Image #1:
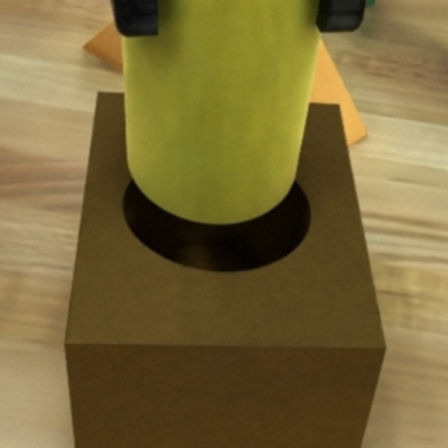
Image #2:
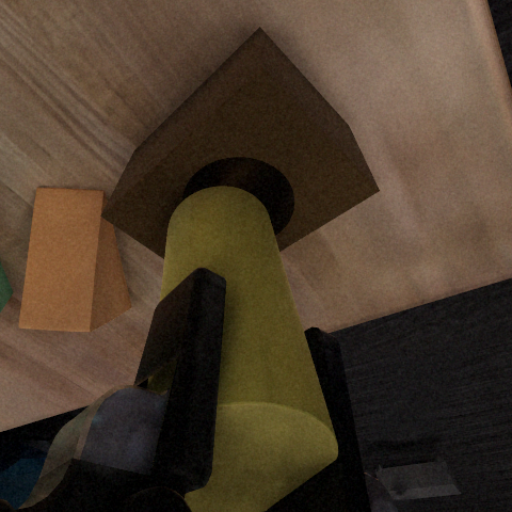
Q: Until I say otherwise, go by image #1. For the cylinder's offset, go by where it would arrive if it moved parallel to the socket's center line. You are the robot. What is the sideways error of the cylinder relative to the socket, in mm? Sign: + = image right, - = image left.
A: -2 mm

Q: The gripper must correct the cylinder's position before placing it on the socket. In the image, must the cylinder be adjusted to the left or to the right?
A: To the right

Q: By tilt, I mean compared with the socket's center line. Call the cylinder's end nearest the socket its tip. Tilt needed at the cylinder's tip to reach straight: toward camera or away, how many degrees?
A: Toward, 11°

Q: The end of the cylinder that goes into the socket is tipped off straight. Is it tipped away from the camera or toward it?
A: away

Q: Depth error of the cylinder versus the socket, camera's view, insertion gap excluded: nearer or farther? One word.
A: farther

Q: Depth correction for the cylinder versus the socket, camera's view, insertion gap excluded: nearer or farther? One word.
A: nearer
